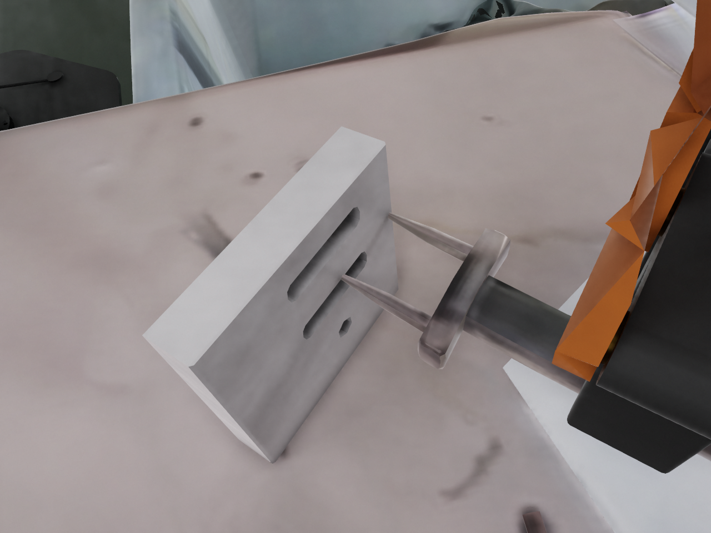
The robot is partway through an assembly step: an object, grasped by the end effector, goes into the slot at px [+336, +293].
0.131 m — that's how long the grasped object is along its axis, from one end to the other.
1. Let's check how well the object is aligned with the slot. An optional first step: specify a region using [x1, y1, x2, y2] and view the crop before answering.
[260, 60, 620, 420]
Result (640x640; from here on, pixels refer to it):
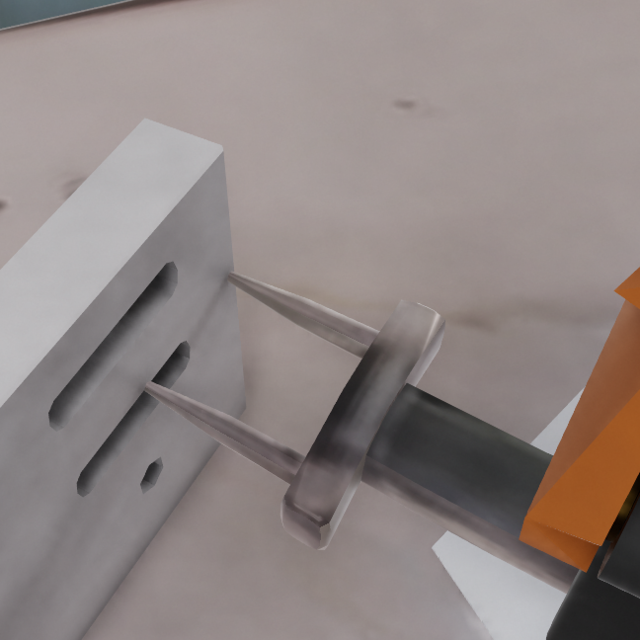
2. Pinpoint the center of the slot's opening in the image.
[136, 416]
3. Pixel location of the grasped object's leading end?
[189, 328]
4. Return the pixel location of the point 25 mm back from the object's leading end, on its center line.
[331, 400]
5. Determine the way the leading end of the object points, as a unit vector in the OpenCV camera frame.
[-0.83, -0.44, 0.34]
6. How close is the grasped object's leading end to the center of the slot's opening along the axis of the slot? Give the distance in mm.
0.3 mm
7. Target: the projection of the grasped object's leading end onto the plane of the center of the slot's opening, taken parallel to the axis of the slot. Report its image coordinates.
[187, 327]
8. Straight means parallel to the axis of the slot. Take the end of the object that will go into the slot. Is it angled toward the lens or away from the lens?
Toward the lens
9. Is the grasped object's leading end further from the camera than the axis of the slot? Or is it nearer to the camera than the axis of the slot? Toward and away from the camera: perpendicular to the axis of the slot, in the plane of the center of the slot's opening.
Further
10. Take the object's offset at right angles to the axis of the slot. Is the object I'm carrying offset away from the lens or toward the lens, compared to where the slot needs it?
It's offset away from the lens.
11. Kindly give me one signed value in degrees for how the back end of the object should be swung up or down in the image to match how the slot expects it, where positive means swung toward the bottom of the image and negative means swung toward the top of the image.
-2°
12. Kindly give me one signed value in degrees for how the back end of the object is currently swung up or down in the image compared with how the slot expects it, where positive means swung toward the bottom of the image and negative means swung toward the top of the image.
+2°
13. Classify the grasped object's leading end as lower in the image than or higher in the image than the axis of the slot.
Higher
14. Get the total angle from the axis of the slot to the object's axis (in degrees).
4
